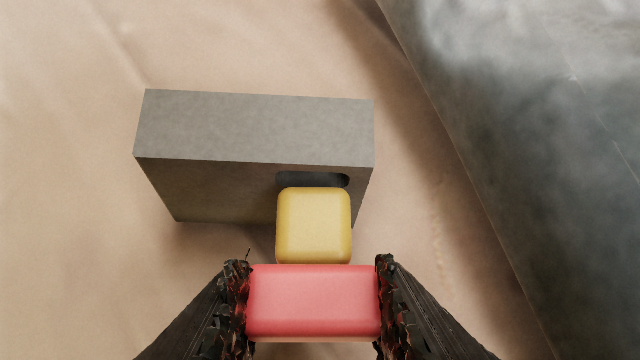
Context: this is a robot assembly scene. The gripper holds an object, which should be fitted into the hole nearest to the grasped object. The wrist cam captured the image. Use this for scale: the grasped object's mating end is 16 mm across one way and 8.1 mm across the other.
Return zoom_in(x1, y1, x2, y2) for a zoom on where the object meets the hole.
zoom_in(210, 120, 450, 360)
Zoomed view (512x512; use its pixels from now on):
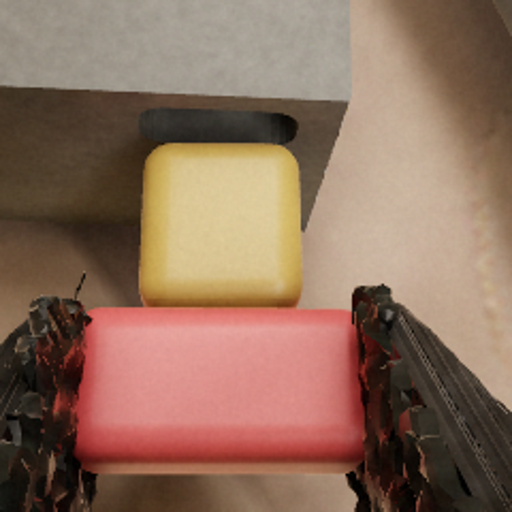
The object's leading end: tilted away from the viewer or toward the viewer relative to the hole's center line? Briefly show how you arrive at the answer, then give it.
Leading end at [221, 150]
30 mm back along its center line: [221, 442]
If it were straight, that would be at [211, 446]
The difference has a component of 3.1 px toward the viewer
At about 1.53 px/mm, that's 3.1 / 1.53 = 2.0 mm
Its back end leans asin(2.0 / 30) = 4° that way, so its leading end points away from the viewer
=> away
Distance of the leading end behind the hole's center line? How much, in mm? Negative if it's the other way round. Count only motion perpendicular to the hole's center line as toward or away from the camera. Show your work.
Leading end at [221, 150], hole at [217, 127]
Gap along the axis ≈ 1.8 mm
Pushed straight in, it lands at [221, 134]
Its miss has a component of 6.9 px away from the viewer
Scale that way ≈ 3.9 px/mm
Offset = 6.9 / 3.9 = 1.8 mm
=> 1.8
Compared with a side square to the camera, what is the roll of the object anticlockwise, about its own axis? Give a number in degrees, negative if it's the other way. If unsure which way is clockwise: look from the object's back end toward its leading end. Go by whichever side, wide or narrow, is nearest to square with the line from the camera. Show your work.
Across its leading end, its midline runs from [149, 150] to [293, 151]
Square to the camera, that would run from [149, 150] to [293, 150]
So it's rolled about 0°
=> 0
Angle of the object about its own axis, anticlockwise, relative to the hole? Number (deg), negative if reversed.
2
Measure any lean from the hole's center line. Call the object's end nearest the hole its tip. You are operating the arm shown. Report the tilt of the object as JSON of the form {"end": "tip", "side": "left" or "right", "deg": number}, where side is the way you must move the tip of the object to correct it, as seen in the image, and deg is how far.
{"end": "tip", "side": "right", "deg": 2}
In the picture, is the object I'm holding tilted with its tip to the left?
Yes
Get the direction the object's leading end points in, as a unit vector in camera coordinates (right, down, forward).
[-0.01, -0.88, 0.47]
